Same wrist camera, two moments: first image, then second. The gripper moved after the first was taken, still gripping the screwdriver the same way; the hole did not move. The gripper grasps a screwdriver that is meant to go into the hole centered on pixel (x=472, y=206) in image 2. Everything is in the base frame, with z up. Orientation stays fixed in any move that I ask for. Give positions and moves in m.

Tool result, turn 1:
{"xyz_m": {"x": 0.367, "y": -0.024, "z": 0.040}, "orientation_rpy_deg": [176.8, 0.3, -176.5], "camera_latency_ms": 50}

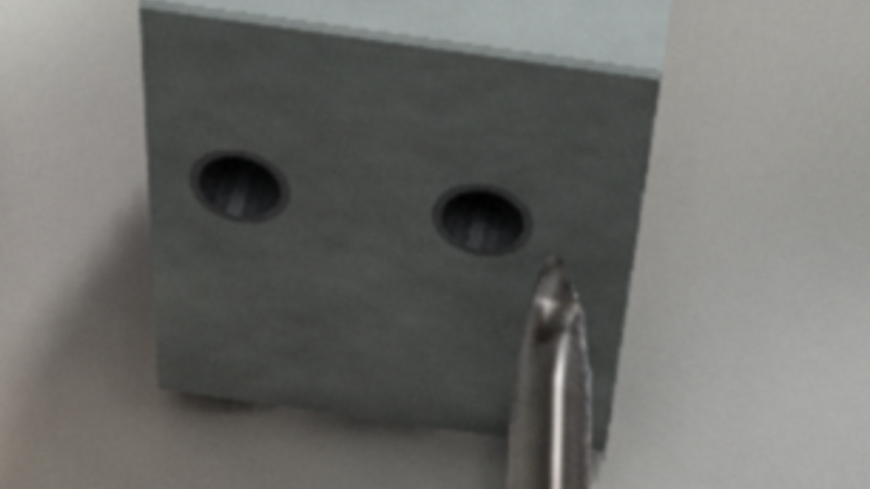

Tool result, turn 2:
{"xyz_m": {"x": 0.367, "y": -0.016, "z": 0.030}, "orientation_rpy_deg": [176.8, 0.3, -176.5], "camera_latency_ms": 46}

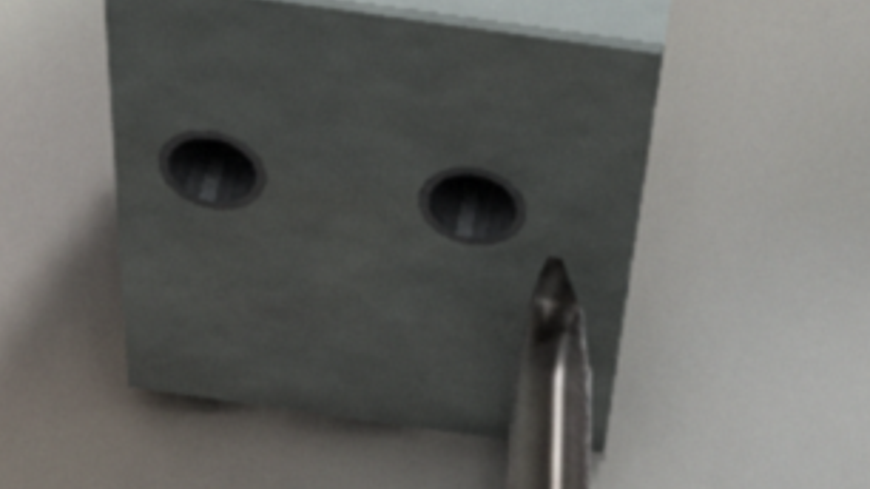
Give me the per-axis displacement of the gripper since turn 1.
{"x": 0.000, "y": 0.008, "z": -0.010}
